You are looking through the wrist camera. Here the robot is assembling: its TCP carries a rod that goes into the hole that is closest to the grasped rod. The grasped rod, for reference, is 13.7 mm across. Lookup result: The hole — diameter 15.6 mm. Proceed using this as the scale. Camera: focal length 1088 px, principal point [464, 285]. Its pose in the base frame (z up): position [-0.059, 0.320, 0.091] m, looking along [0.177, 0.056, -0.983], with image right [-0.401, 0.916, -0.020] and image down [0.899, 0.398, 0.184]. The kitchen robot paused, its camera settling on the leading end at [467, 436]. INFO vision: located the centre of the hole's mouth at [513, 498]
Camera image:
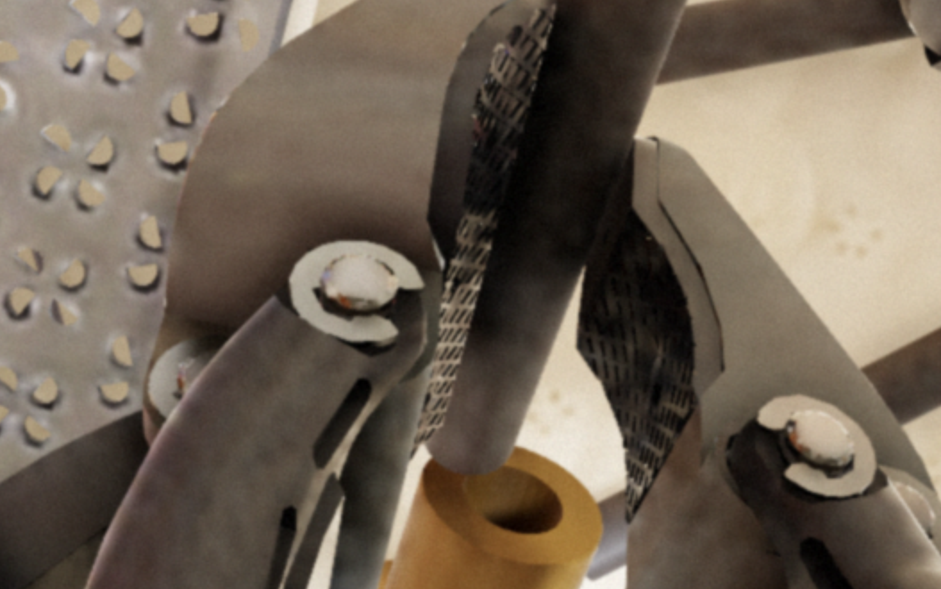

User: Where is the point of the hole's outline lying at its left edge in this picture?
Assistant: [463, 480]
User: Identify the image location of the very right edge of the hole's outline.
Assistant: [562, 516]
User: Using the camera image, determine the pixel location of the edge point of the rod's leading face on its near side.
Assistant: [453, 473]
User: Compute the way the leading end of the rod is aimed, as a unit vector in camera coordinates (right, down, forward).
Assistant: [-0.17, 0.65, 0.74]
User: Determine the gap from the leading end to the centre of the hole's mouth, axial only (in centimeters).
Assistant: 0.81 cm
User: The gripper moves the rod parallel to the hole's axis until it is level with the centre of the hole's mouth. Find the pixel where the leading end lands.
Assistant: [453, 479]
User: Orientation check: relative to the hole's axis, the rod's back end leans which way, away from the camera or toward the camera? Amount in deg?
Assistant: Toward, 22°
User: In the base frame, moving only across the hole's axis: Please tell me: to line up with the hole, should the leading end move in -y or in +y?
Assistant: +y
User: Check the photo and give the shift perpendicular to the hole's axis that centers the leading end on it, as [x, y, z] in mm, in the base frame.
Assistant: [-1.1, 9.3, 0.4]
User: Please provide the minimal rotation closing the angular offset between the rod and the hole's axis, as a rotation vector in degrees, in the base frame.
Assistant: [2, -22, -2]
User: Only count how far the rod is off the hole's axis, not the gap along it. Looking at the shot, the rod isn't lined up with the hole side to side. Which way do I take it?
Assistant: Right
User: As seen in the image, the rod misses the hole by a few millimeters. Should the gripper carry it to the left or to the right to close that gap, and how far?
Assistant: To the right, 9.4 mm
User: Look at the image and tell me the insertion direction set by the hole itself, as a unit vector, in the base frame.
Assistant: [0.96, 0.12, -0.26]
